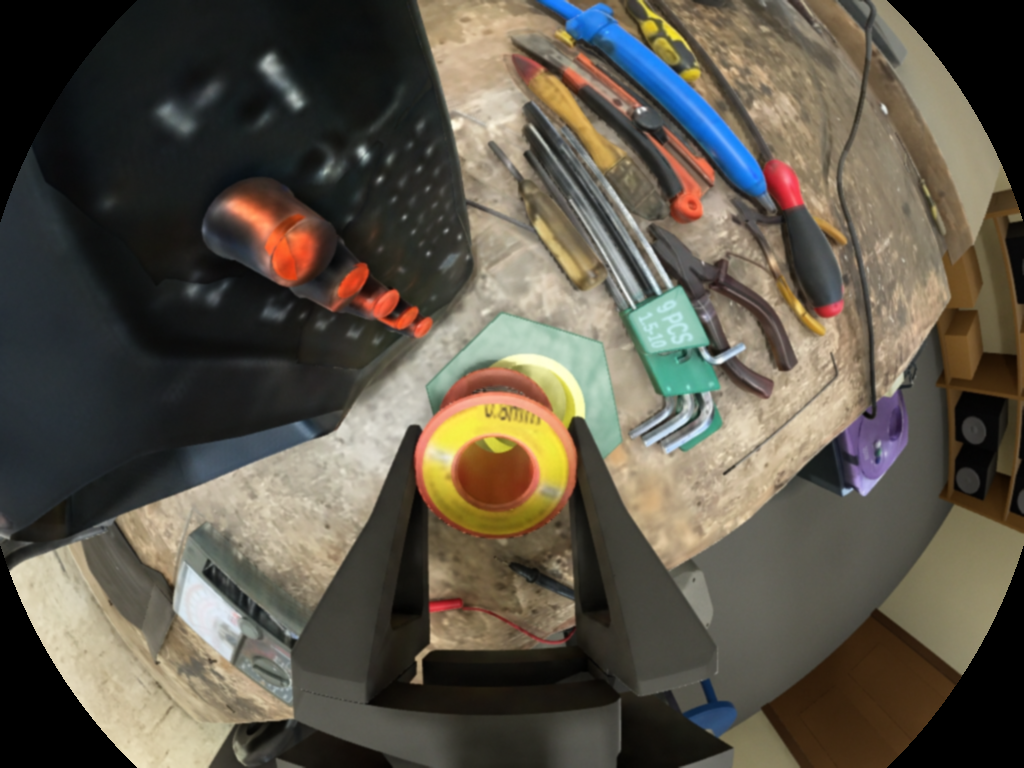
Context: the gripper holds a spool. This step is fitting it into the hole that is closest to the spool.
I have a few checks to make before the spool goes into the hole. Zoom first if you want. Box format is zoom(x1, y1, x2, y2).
zoom(350, 290, 590, 530)
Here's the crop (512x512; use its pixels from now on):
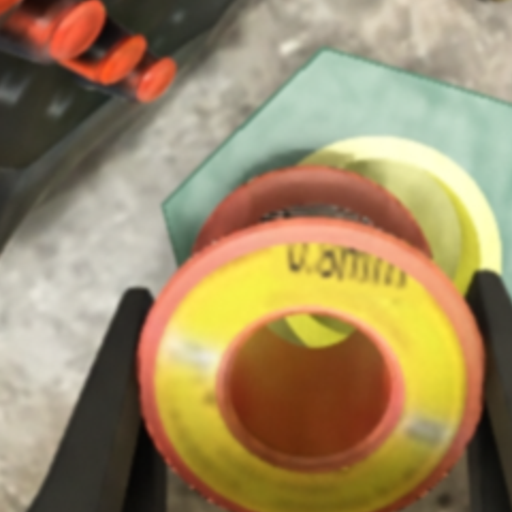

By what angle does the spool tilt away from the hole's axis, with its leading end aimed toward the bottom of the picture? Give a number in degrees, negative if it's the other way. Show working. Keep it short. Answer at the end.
Leading end at [312, 290]
30 mm back along its center line: [308, 352]
If it were straight, that would be at [309, 333]
The difference has a component of 18.8 px toward the bottom of the picture
At about 6.46 px/mm, that's 18.8 / 6.46 = 2.9 mm
Its tail end leans asin(2.9 / 30) = 6° that way, so its leading end points toward the top of the picture
So: -6

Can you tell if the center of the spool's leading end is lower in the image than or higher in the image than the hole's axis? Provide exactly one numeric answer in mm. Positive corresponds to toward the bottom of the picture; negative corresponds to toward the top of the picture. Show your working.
Leading end at [312, 290], hole at [377, 267]
Gap along the axis ≈ 29.0 mm
Pushed straight in, it lands at [314, 261]
Its miss has a component of 5.9 px toward the top of the picture
Scale that way ≈ 4.45 px/mm
Offset = 5.9 / 4.45 = 1.3 mm
So: -1.3
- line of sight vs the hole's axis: 11°
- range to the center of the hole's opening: 17.5 cm
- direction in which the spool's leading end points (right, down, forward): [-0.02, -0.20, 0.98]
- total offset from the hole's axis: 13.9 mm
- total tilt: 6°
